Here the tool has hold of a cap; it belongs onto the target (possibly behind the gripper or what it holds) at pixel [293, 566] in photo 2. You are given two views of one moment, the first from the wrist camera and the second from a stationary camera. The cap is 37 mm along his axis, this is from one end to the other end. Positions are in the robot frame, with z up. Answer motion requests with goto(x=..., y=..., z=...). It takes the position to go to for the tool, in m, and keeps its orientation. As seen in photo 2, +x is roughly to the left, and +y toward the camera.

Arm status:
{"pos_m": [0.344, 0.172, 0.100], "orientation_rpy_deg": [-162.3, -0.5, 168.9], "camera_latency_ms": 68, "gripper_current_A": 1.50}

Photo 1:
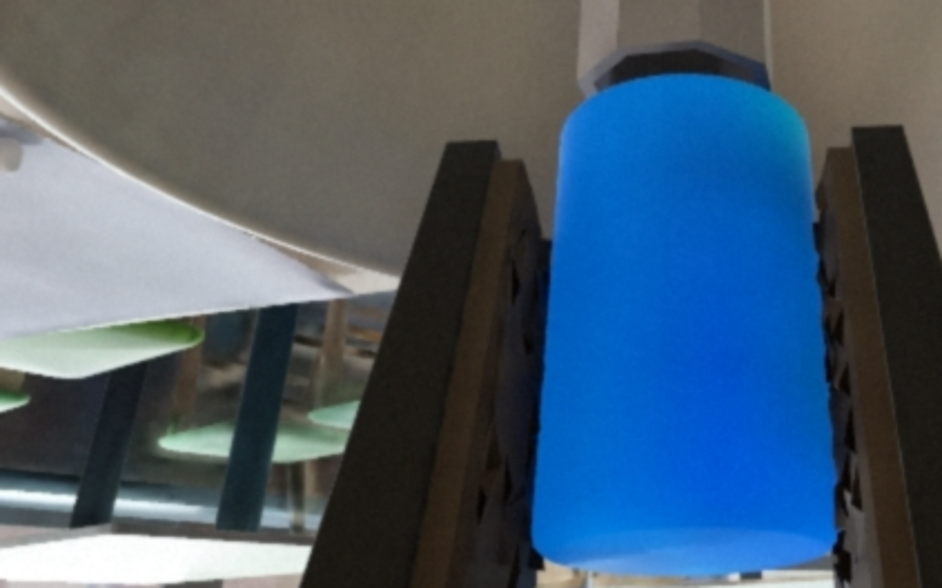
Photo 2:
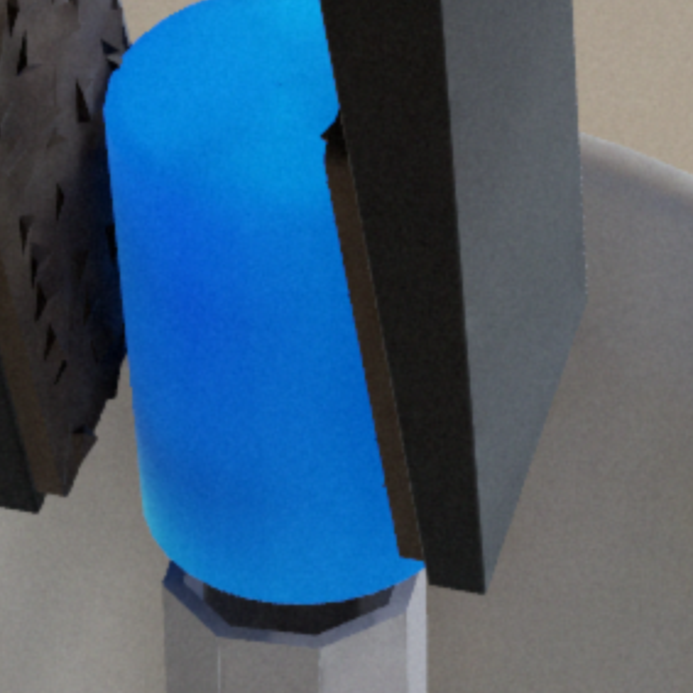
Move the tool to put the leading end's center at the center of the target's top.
goto(x=0.345, y=0.177, z=0.097)
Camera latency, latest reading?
68 ms
